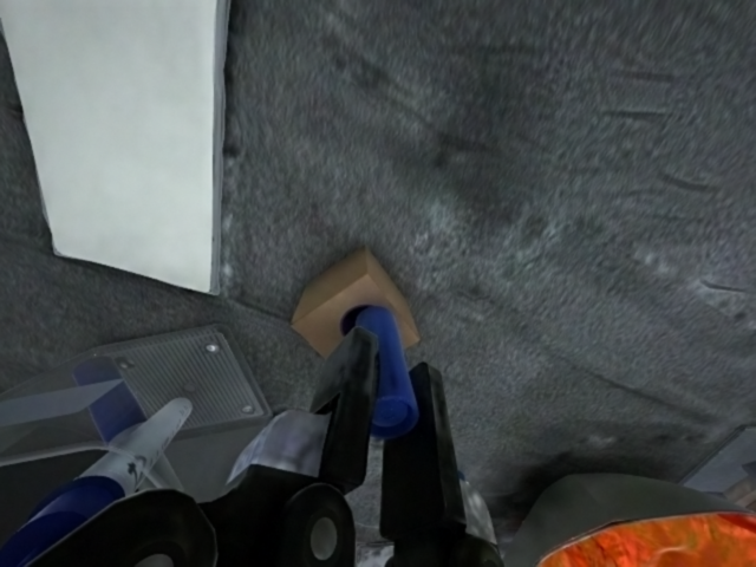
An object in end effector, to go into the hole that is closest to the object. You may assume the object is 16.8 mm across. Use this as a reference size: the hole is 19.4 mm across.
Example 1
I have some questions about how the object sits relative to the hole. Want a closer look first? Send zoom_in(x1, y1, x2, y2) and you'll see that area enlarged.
zoom_in(290, 250, 490, 450)
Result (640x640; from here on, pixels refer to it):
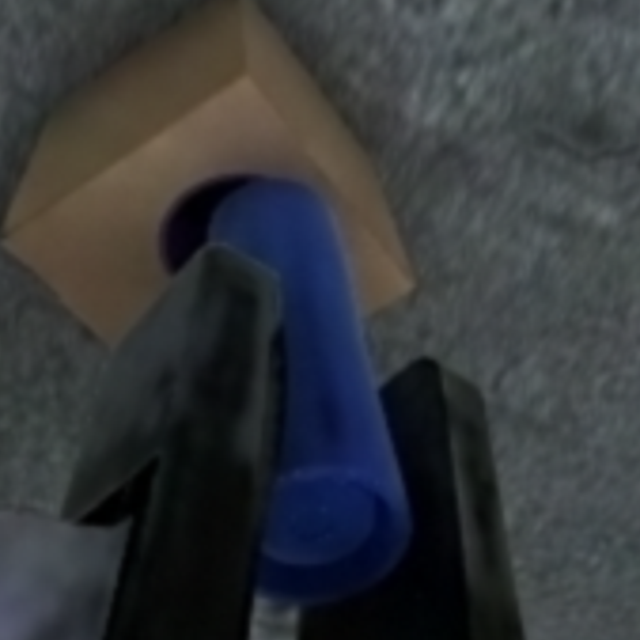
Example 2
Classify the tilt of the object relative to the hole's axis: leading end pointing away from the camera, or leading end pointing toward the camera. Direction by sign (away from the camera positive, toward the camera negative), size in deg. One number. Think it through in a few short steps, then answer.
If it were straight, the object would be seen about 34° from end-on
It's seen about 33° from end-on
Its rear end leans 34 - 33 = 1° toward the camera, so its leading end points away from the camera
So: 1
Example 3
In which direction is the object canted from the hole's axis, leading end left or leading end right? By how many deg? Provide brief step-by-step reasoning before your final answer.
Leading end at (272, 234)
30 mm back along its center line: (296, 405)
If it were straight, that would be at (292, 407)
The difference has a component of 3.8 px right
At about 10.37 px/mm, that's 3.8 / 10.37 = 0.4 mm
Its rear end leans asin(0.4 / 30) = 1° that way, so its leading end points left
So: 1° left
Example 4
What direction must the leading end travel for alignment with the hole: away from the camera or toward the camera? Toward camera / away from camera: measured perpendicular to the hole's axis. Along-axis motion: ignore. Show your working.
Leading end at (272, 234), hole at (238, 243)
Gap along the axis ≈ 2.5 mm
Pushed straight in, it lands at (271, 223)
Its miss has a component of 16.6 px toward the camera
Scale that way ≈ 6.36 px/mm
Offset = 16.6 / 6.36 = 2.6 mm
So: Away
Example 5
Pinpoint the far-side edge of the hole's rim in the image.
(244, 301)
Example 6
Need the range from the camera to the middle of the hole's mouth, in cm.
11.2 cm
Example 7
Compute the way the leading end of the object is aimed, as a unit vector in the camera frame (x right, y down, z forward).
[-0.09, -0.41, 0.91]
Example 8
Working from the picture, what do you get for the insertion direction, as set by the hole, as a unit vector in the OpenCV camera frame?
[-0.07, -0.42, 0.91]
